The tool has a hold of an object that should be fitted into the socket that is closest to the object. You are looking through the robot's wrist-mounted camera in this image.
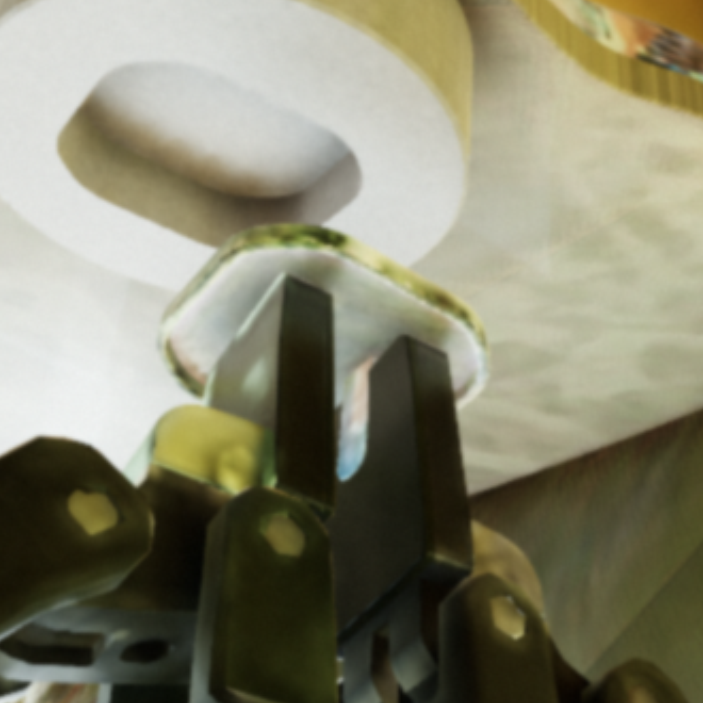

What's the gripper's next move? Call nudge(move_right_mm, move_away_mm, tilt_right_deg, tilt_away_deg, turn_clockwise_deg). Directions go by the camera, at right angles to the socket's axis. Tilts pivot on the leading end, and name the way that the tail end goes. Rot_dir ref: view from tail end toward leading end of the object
nudge(-20.4, 4.4, 0, 14, 0)
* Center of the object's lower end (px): (324, 342)
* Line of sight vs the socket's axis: 53 degrees
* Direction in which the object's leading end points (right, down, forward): [0.10, -0.63, 0.77]
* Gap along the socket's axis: 28.5 mm
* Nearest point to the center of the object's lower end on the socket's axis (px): (171, 331)
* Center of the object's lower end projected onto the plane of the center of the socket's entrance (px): (346, 172)
